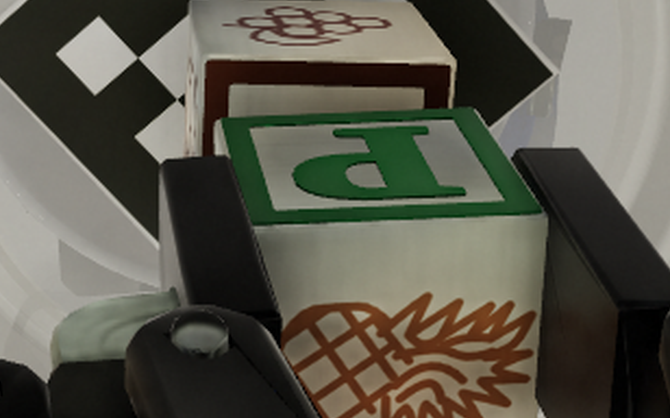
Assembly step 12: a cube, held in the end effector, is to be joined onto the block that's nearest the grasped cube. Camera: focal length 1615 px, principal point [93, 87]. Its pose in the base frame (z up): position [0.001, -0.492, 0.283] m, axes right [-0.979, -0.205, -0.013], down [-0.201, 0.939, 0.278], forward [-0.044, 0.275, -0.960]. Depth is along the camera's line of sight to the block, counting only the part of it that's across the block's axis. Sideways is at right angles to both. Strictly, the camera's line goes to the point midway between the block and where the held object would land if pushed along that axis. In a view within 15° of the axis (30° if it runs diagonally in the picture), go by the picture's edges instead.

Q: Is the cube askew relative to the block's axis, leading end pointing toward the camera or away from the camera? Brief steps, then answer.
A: Leading end at [343, 229]
20 mm back along its center line: [375, 312]
If it were straight, that would be at [369, 300]
The difference has a component of 13.0 px away from the camera
At about 8.93 px/mm, that's 13.0 / 8.93 = 1.5 mm
Its back end leans asin(1.5 / 20) = 4° that way, so its leading end points toward the camera
=> Toward

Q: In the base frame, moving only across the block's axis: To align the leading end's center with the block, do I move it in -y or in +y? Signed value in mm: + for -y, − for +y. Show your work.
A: Move right ≈ -0.3 mm, along [-0.84, -0.55, 0.00]
Move away from the camera ≈ -5.0 mm, along [-0.55, 0.84, 0.00]
y: -0.3 × -0.55 + -5.0 × 0.84 = -4.0 mm
=> 4.0

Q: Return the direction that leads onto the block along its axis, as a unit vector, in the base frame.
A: [0.00, 0.00, -1.00]

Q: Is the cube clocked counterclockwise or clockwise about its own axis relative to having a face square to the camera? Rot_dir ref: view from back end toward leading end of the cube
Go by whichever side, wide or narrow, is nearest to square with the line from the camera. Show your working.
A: Across its leading end, its midline runs from [215, 235] to [471, 224]
Square to the camera, that would run from [223, 274] to [465, 184]
So it's rolled about 20° clockwise
=> Clockwise

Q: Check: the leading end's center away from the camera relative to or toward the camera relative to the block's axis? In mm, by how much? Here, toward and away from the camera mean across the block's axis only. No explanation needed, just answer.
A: Away, 5.0 mm

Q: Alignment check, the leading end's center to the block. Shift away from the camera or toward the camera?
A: Toward

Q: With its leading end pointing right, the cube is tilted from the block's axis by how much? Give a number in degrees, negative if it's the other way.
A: 0

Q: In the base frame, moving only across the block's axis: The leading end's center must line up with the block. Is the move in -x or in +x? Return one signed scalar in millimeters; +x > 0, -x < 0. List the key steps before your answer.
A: Move right ≈ -0.3 mm, along [-0.84, -0.55, 0.00]
Move away from the camera ≈ -5.0 mm, along [-0.55, 0.84, 0.00]
x: -0.3 × -0.84 + -5.0 × -0.55 = 3.0 mm
=> 3.0

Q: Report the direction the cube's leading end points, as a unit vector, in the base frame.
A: [0.05, -0.06, -1.00]

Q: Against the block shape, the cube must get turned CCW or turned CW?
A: CW

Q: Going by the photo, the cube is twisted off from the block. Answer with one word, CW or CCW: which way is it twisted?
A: CCW

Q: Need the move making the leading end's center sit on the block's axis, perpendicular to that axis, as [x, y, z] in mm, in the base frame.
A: [3.0, -4.0, 0.0]

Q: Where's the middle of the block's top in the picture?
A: [321, 178]

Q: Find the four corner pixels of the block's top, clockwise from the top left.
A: [198, 52], [459, 58], [439, 299], [189, 293]

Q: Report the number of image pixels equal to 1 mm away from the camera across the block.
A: 8.1

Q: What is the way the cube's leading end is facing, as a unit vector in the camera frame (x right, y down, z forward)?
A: [-0.02, -0.34, 0.94]

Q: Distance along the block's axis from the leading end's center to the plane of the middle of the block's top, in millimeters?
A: 4.7 mm

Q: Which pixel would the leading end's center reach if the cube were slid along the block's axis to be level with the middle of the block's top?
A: [337, 215]
